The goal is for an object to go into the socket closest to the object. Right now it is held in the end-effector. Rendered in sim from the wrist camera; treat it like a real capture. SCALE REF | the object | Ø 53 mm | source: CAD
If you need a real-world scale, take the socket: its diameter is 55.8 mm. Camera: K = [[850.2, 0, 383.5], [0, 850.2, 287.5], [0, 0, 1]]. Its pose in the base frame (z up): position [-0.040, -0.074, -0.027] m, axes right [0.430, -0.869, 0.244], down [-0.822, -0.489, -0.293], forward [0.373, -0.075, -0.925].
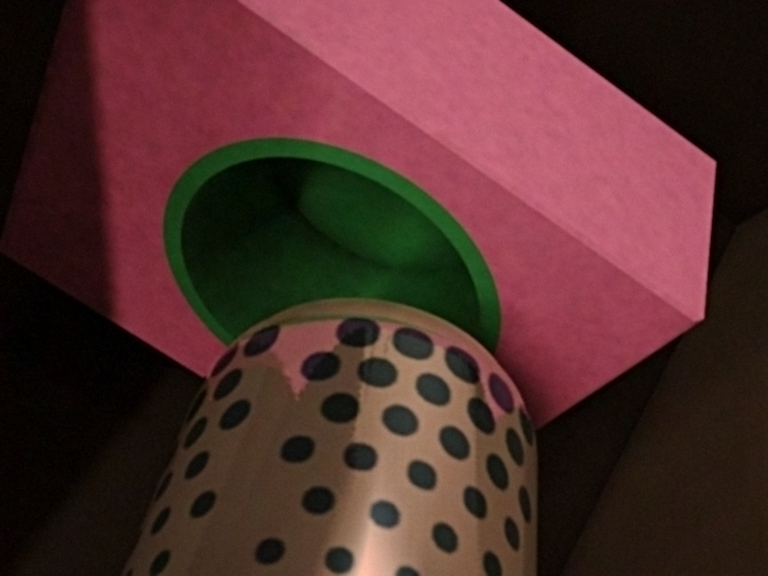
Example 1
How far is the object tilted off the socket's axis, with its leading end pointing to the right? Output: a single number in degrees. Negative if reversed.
-8.7
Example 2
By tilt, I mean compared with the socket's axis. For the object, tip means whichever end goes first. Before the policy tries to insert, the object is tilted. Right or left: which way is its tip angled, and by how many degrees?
Left, 8.7 degrees
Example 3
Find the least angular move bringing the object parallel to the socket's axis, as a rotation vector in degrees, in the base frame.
[-3, -6, -8]
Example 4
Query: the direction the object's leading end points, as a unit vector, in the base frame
[0.88, 0.14, -0.46]
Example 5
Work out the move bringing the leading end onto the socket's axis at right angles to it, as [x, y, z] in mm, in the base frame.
[-0.7, 15.0, -1.7]
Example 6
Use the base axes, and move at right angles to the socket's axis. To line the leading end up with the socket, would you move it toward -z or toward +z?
-z
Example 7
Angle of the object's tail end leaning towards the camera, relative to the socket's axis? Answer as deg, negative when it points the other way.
5.4
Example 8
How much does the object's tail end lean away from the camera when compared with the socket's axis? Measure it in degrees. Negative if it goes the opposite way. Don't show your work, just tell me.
-5.4
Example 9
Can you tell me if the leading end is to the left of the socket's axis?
no
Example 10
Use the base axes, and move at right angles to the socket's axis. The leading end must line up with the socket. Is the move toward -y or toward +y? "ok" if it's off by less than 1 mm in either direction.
+y
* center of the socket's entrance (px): (325, 291)
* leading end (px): (371, 400)
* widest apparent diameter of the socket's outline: 321 px
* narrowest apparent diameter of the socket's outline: 212 px
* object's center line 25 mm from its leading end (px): (344, 534)
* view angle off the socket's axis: 48.8 degrees
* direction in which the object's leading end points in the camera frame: [0.14, -0.66, 0.74]
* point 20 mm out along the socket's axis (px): (280, 373)
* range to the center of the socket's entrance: 15.0 cm
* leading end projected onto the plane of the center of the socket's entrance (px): (403, 326)
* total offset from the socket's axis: 15 mm
